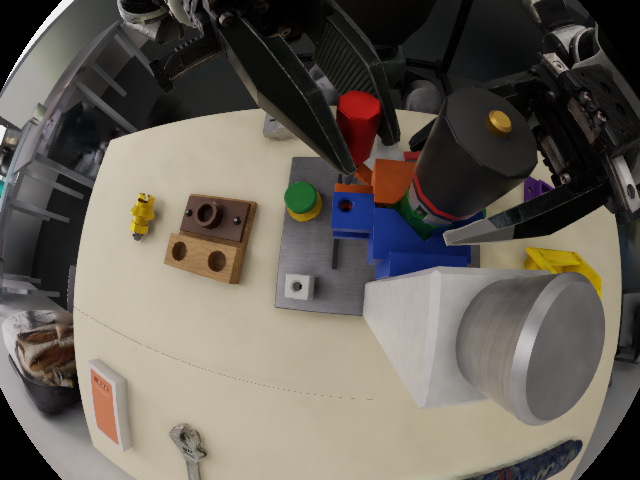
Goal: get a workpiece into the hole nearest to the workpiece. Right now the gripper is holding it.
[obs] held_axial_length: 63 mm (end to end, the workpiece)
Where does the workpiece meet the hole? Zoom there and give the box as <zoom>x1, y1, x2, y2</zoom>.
<zoom>290, 140, 390, 240</zoom>
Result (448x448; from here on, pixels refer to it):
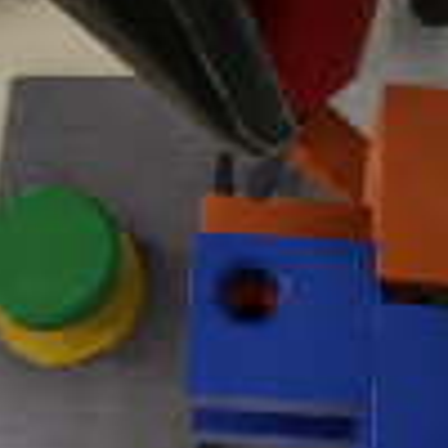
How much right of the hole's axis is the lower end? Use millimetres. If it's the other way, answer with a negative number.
0.6
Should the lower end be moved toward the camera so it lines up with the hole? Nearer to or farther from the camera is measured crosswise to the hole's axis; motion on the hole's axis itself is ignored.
Yes
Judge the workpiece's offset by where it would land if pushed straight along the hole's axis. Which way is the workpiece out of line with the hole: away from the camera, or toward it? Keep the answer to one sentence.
It is out of line away from the camera.
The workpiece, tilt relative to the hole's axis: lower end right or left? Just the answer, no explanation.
Left
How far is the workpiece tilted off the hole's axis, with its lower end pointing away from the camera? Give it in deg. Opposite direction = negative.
-1
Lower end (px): [255, 194]
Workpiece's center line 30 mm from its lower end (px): [276, 66]
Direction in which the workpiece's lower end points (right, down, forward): [0.03, 0.22, 0.98]
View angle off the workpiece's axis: 26°
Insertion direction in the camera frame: [0.11, 0.19, 0.98]
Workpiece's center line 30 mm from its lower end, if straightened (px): [254, 72]
